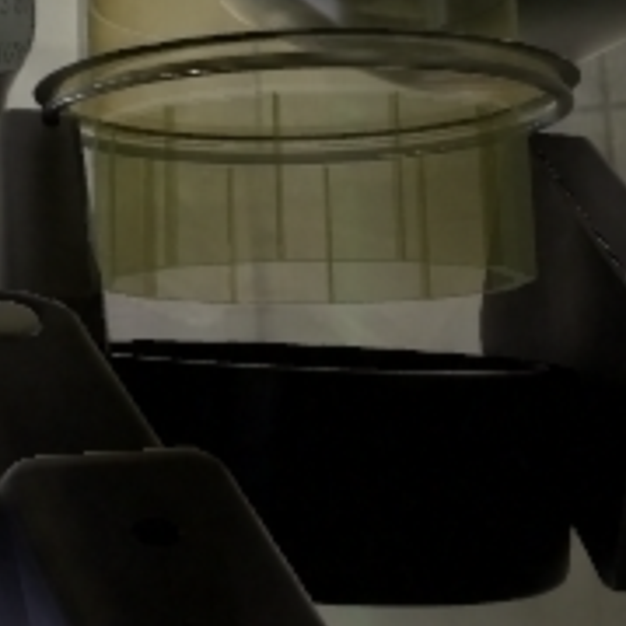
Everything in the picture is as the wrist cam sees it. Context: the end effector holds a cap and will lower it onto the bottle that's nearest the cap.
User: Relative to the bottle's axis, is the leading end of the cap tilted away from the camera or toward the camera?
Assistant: toward
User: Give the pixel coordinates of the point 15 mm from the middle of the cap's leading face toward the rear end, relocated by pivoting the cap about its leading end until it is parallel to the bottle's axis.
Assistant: (318, 550)
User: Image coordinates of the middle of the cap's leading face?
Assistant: (310, 353)
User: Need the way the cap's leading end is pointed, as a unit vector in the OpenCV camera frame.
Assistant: [0.04, -0.99, 0.12]
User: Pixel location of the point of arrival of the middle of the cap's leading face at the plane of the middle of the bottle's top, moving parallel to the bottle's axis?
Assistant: (307, 285)
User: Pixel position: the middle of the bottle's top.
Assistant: (308, 285)
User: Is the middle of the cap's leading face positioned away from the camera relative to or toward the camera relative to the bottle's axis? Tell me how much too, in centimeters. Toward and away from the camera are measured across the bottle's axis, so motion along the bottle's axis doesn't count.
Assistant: Hard to tell from this view: somewhere between 0.60 cm toward and 0.60 cm away. I'd look again from closer, or from another side.
